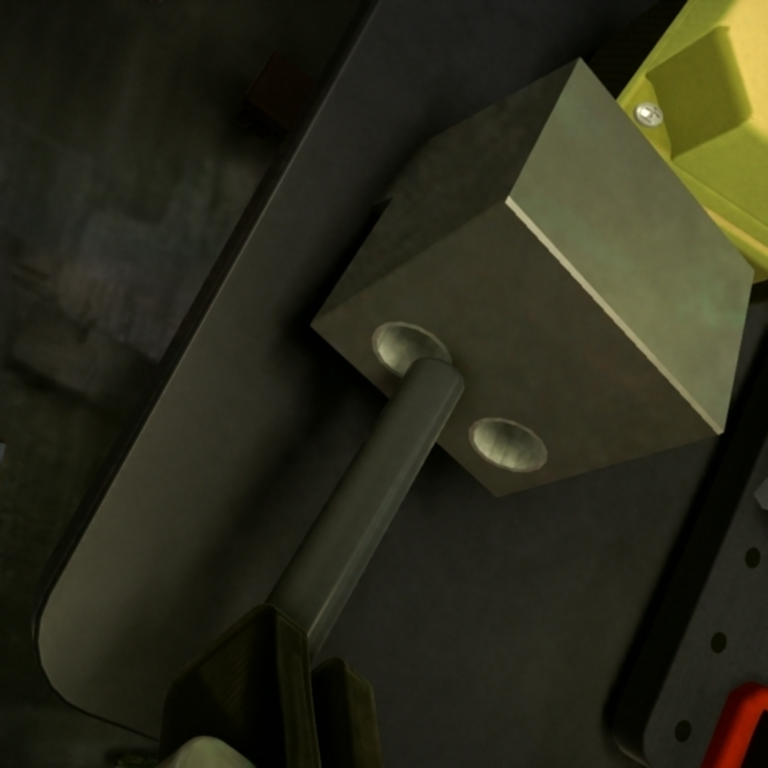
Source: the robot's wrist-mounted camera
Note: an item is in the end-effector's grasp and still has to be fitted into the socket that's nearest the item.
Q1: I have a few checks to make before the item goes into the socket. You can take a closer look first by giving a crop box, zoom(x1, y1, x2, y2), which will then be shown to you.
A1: zoom(310, 290, 560, 540)
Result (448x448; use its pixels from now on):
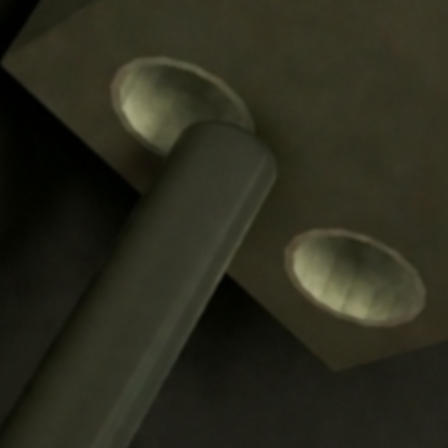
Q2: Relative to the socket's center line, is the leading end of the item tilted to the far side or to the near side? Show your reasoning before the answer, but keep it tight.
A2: If it were straight, the item would be seen about 51° from end-on
It's seen about 55° from end-on
Its back end leans 55 - 51 = 4° to the far side, so its leading end points to the near side
Final answer: Near side
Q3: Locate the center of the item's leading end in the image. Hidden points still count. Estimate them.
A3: (234, 146)
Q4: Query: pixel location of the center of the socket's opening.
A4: (182, 114)
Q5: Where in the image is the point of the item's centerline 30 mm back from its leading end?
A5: (106, 369)
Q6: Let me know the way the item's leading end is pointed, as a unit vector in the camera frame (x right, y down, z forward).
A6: [0.45, -0.72, 0.53]
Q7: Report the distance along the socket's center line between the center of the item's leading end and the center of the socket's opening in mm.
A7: 0.7 mm
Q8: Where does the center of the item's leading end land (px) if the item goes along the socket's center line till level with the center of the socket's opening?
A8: (237, 141)
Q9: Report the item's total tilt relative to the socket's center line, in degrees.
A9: 6°
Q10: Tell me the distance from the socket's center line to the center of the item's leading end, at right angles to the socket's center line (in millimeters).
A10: 6.5 mm
